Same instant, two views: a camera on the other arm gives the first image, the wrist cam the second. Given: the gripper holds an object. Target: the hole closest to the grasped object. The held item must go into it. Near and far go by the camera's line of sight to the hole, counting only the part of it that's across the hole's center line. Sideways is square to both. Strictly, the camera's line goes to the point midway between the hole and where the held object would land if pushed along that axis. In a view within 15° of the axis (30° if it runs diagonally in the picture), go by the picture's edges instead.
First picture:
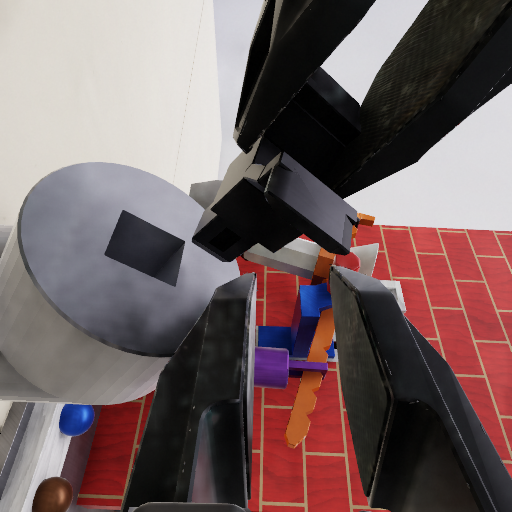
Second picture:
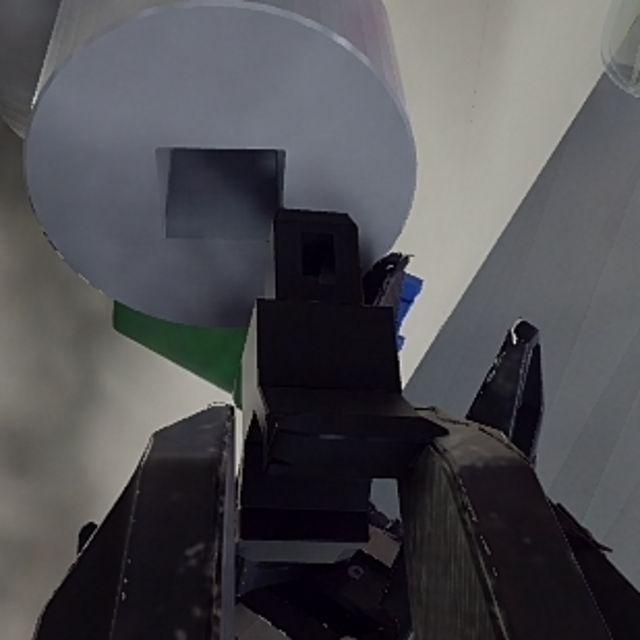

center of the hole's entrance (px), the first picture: (148, 247)
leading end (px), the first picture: (211, 241)
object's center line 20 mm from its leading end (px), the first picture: (255, 204)
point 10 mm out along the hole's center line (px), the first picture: (166, 224)
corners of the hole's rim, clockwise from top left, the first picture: (122, 209), (185, 241), (175, 287), (103, 255)
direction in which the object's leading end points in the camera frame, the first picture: [-0.59, 0.40, 0.70]
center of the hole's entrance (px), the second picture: (221, 196)
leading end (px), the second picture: (308, 227)
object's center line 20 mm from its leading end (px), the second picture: (314, 345)
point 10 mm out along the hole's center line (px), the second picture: (219, 239)
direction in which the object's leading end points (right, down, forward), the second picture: [-0.01, -0.90, 0.44]
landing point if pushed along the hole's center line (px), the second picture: (305, 184)
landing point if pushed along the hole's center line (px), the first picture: (192, 261)
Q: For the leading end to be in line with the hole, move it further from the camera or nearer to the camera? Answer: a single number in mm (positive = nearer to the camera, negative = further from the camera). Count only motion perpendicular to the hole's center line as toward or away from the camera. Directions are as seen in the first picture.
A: 6.6
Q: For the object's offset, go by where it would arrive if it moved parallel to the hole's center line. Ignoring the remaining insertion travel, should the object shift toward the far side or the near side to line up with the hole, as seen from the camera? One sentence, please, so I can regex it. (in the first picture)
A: It should shift toward the near side.
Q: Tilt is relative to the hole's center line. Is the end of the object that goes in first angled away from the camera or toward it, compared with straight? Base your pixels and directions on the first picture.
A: away
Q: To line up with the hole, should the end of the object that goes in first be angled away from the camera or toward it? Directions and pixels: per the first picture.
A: toward
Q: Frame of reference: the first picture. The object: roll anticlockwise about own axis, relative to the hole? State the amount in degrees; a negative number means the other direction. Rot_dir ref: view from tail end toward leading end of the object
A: -6
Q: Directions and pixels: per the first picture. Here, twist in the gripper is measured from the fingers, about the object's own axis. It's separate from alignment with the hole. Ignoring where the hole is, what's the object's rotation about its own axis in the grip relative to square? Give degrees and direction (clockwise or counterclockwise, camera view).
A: 7° clockwise
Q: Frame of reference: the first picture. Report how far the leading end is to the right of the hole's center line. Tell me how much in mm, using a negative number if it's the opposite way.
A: 11.5
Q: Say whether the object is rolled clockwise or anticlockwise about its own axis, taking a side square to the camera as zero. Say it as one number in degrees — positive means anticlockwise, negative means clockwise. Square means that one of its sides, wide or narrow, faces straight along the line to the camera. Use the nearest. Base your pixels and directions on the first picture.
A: 22
